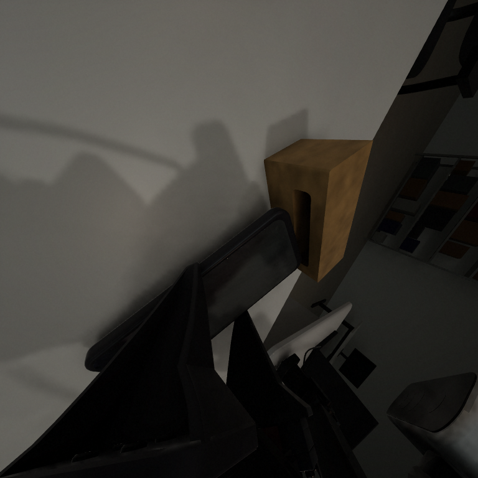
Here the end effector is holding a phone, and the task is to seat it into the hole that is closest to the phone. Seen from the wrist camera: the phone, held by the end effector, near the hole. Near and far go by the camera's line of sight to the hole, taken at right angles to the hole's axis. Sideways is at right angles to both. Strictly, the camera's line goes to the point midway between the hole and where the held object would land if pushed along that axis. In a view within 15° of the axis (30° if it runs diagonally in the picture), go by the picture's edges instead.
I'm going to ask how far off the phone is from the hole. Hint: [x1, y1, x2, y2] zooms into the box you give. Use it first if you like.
[170, 190, 360, 380]
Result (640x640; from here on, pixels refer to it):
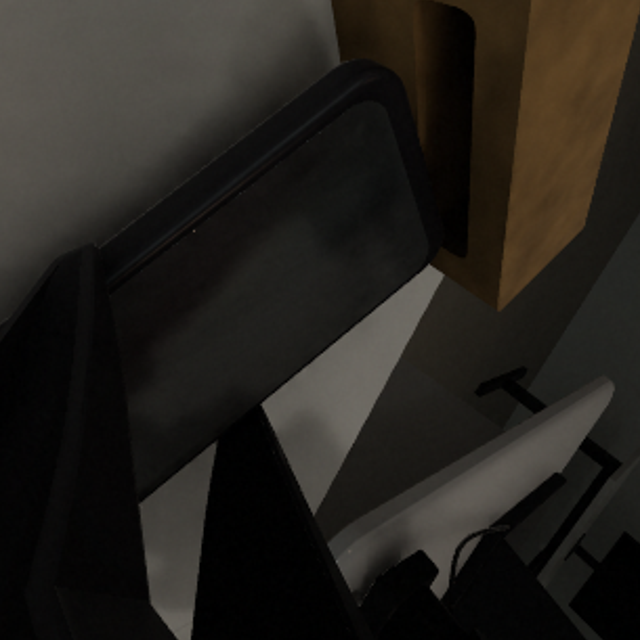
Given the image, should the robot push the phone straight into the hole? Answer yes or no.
No. Swing the phone's back end 12° to the near side, pivoting on its leading end. Move the phone 0.22 cm toward the bottom of the picture. Then guide it straight in.
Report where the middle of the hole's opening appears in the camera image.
[443, 149]
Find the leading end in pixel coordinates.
[418, 159]
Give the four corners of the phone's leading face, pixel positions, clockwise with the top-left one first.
[376, 54], [405, 70], [449, 238], [426, 220]
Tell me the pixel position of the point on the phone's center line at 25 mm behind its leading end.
[340, 221]
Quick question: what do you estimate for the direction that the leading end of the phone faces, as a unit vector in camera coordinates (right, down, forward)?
[0.79, -0.61, 0.09]
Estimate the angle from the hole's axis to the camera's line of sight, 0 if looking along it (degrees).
55
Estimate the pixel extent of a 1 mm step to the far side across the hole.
2.4
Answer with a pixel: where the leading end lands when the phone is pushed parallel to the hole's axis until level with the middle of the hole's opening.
[436, 143]
